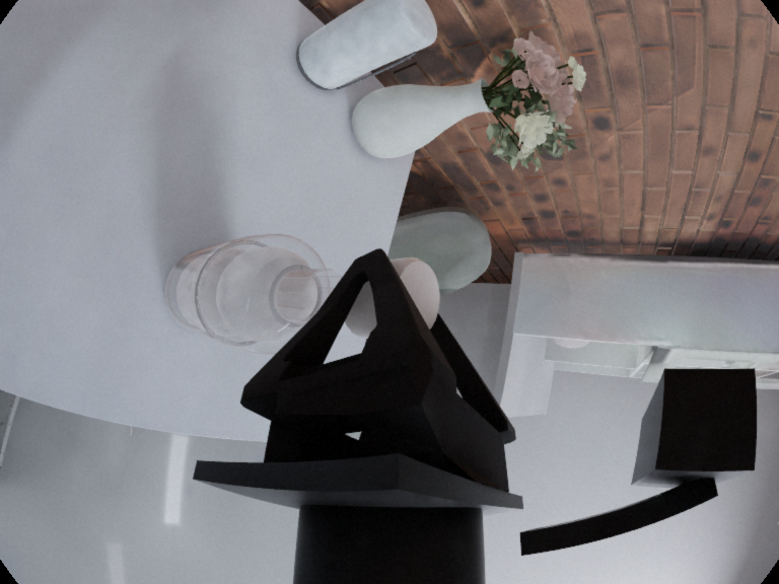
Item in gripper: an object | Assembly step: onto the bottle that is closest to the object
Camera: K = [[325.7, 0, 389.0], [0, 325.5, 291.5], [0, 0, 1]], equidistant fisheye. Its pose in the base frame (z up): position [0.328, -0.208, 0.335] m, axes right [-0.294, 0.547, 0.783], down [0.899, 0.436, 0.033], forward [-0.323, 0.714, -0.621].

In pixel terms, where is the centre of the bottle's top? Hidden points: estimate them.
[326, 298]

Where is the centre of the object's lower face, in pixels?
[369, 300]

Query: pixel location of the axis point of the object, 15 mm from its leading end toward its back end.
[393, 299]

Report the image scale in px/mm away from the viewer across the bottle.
1.4

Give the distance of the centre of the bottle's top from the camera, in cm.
17.4 cm

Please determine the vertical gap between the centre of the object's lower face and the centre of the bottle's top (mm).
27.4

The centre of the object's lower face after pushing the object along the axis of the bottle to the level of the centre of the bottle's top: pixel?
[331, 297]

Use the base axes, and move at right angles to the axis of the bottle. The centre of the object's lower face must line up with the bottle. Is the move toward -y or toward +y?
-y

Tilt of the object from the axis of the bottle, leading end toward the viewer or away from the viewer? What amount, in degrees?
1.4 degrees away

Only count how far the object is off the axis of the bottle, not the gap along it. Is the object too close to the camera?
No.

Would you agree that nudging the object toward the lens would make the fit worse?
No

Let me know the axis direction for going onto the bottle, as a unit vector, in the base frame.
[0.00, 0.00, -1.00]

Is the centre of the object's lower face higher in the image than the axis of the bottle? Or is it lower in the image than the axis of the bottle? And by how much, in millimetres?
0.5 mm higher

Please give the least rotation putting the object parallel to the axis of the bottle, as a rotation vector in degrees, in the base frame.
[-3, 3, 0]
